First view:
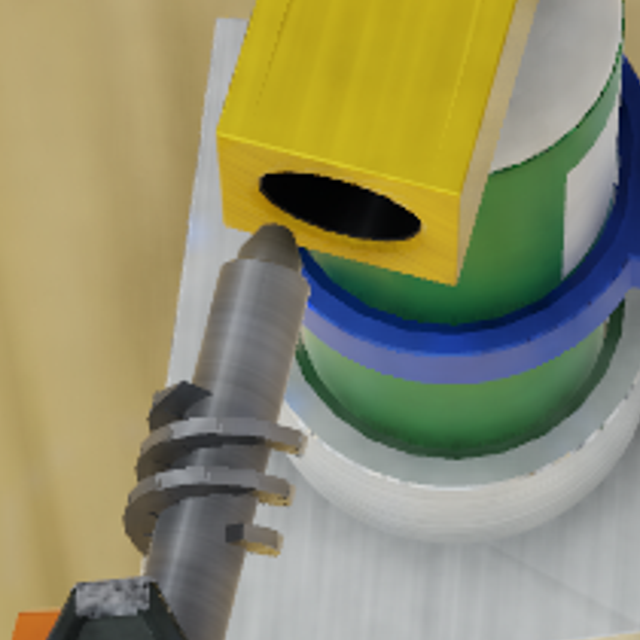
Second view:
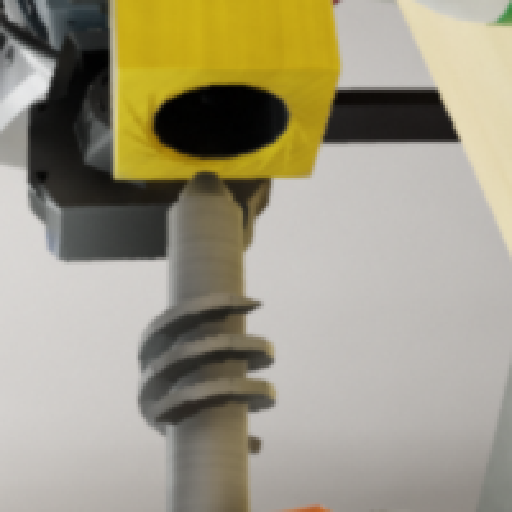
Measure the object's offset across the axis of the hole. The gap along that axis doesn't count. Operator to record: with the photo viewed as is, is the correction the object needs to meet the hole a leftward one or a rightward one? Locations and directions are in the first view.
Rightward

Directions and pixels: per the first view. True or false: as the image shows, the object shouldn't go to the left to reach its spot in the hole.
True

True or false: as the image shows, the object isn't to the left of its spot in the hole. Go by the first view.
False

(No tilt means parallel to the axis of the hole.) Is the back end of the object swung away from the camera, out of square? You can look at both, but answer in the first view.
No

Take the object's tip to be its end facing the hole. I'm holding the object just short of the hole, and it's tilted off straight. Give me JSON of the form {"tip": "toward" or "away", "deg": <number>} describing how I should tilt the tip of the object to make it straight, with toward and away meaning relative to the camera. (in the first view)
{"tip": "toward", "deg": 4.4}

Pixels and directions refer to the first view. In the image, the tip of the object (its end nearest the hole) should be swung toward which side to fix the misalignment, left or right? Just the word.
right

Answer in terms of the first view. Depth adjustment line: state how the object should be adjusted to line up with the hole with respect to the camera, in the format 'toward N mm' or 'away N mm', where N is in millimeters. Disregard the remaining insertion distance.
away 0.9 mm
